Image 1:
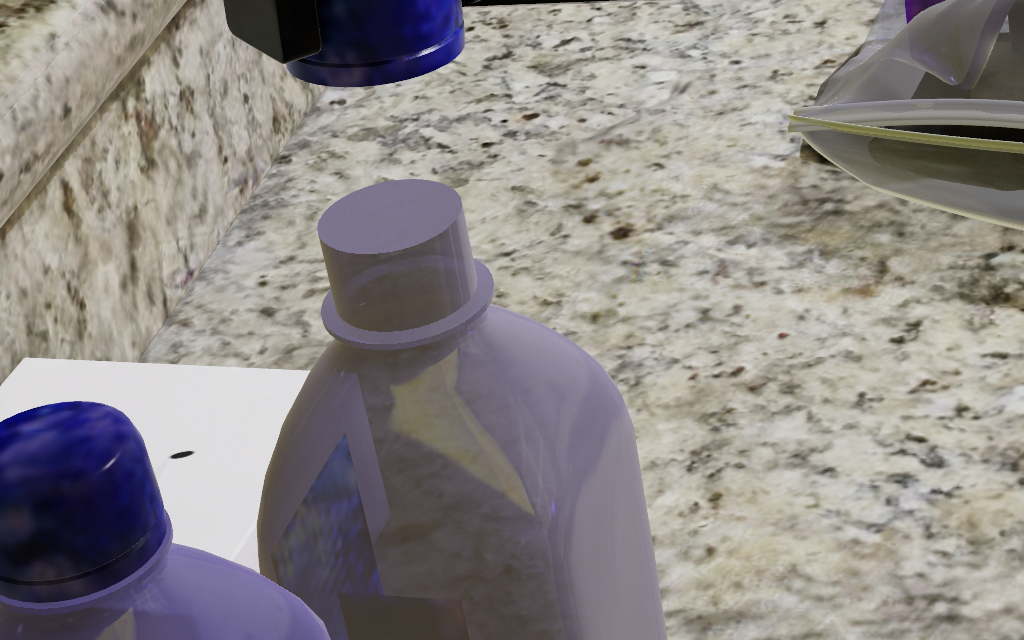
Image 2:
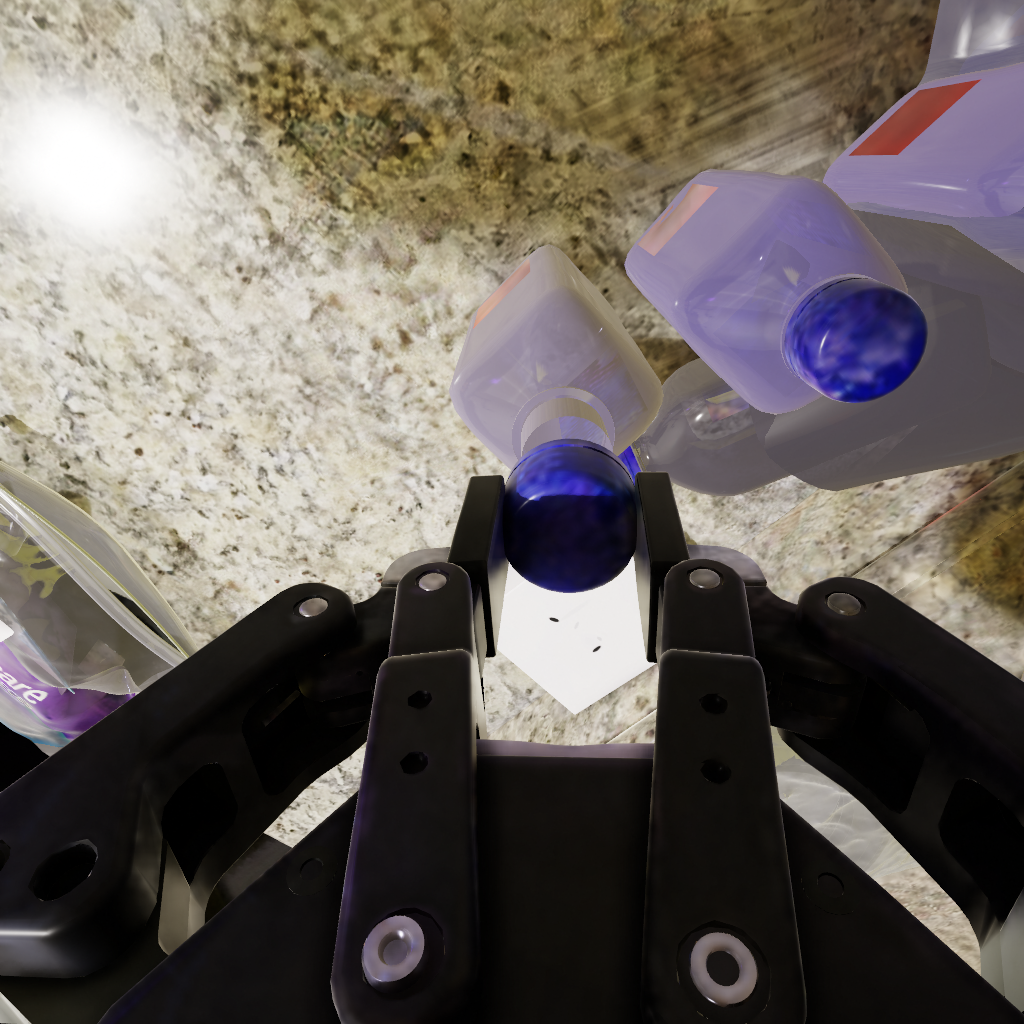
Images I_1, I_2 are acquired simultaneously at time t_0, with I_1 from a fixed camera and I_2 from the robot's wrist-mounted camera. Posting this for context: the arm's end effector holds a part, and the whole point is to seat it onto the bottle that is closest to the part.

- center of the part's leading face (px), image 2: (569, 498)

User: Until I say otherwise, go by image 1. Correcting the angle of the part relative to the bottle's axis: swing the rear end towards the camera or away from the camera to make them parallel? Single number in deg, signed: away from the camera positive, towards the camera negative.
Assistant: -3

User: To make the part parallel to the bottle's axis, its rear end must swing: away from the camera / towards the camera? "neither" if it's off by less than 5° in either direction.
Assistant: neither
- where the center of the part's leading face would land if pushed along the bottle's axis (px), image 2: (559, 443)
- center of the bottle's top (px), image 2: (567, 459)
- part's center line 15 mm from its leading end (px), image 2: (568, 532)
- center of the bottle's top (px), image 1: (389, 215)

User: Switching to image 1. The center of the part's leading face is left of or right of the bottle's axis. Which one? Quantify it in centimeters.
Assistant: right, 0.39 cm

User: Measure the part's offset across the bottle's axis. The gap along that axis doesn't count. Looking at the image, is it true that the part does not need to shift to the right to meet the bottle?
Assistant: Yes
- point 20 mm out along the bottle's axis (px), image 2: (573, 491)
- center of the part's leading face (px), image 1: (375, 51)
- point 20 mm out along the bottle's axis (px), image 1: (366, 115)

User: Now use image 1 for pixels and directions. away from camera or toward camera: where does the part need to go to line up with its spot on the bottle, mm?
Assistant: away from camera, 3.9 mm

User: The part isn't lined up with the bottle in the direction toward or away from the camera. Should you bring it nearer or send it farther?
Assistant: Farther
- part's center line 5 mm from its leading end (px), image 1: (371, 24)
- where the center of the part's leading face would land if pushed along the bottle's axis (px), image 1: (413, 220)

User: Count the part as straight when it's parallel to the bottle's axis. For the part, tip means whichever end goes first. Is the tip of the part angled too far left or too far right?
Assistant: Too far left

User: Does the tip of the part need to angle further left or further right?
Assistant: Further right

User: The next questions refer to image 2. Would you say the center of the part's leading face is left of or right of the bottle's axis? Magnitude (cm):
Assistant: left, 0.12 cm

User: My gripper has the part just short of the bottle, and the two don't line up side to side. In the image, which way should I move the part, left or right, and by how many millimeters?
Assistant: Right, 1.2 mm
